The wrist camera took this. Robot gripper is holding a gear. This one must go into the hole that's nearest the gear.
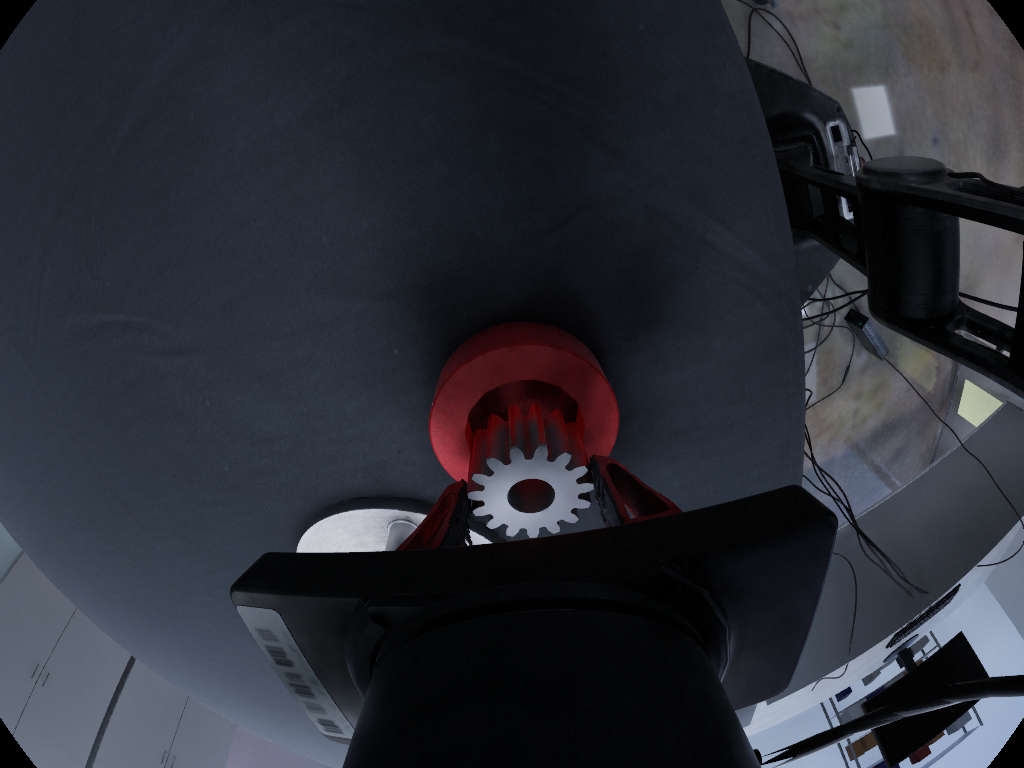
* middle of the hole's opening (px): (525, 433)
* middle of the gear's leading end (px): (527, 450)
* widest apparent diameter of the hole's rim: 120 px
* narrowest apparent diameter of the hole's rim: 98 px
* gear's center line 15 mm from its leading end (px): (529, 476)
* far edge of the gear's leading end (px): (532, 491)
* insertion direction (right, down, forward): [-0.04, -0.46, 0.89]
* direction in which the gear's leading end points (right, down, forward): [-0.02, -0.47, 0.88]
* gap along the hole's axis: 3 mm
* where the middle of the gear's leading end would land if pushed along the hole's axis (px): (526, 446)

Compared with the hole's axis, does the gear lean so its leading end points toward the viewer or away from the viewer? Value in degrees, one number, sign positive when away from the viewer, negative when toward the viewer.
0

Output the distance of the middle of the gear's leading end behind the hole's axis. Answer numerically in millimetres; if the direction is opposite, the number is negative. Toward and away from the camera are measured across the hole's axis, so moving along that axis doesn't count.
6

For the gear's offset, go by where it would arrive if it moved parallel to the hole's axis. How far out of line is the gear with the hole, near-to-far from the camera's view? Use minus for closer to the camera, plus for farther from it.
+6 mm
